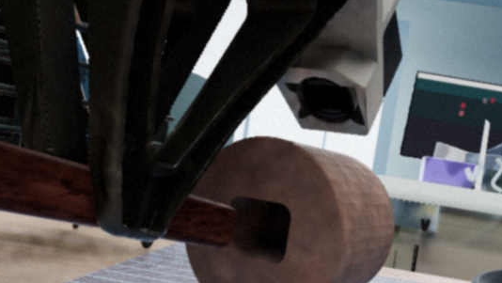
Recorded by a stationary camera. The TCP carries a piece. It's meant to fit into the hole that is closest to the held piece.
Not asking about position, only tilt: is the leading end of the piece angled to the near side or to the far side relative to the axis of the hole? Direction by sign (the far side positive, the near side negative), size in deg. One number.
3
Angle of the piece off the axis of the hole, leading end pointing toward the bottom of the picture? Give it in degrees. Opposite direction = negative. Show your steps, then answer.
Leading end at (215, 225)
50 mm back along its center line: (44, 187)
If it were straight, that would be at (33, 235)
The difference has a component of 47.0 px toward the top of the picture
At about 5.86 px/mm, that's 47.0 / 5.86 = 8.0 mm
Its tail end leans asin(8.0 / 50) = 9° that way, so its leading end points toward the bottom of the picture
=> 9
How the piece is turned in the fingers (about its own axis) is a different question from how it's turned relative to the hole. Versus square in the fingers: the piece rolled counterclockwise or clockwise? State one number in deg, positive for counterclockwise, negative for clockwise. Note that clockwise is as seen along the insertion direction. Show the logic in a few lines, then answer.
Across its leading end, its midline runs from (211, 244) to (220, 206)
Square in the fingers, that would run from (211, 244) to (220, 206)
So it's rolled about 0°
=> 0
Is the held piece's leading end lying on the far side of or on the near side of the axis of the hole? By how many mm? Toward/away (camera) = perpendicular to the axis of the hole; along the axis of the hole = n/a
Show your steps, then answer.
Leading end at (215, 225), hole at (256, 229)
Gap along the axis ≈ 10.5 mm
Pushed straight in, it lands at (238, 223)
Its miss has a component of 17.4 px to the far side
Scale that way ≈ 3.01 px/mm
Offset = 17.4 / 3.01 = 5.8 mm
=> Far side, 5.8 mm
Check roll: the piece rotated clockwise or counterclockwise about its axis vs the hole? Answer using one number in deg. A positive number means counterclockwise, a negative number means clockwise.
1
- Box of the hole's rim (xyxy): [222, 193, 292, 267]
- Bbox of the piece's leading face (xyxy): [192, 203, 240, 247]
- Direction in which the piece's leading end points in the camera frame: [0.38, 0.17, 0.91]
